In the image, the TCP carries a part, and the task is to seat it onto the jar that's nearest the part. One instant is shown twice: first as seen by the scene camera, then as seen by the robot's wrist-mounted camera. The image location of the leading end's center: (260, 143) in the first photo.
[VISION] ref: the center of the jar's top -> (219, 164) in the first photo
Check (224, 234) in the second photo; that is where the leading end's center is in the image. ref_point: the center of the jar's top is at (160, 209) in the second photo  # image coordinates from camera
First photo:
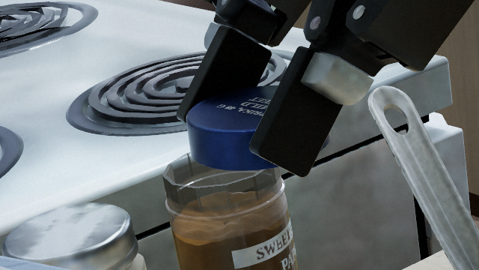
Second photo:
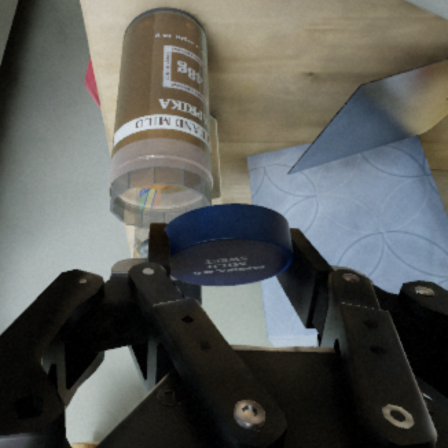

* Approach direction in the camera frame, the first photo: [0.16, 0.93, 0.34]
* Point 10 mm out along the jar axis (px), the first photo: (214, 138)
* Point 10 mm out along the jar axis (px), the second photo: (159, 231)
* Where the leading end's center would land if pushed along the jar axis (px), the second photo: (222, 205)

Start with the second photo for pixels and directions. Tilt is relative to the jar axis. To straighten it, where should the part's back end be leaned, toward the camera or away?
It should be leaned away from the camera.

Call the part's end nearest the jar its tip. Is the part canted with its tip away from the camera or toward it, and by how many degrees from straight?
Tip away from the camera, 2°
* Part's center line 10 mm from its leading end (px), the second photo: (226, 257)
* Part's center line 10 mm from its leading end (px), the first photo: (256, 116)

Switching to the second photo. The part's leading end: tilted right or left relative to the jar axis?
Left

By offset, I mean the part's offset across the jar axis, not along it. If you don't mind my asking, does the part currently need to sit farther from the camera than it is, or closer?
farther

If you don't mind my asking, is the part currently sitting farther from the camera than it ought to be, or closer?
closer
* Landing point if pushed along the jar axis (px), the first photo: (266, 177)
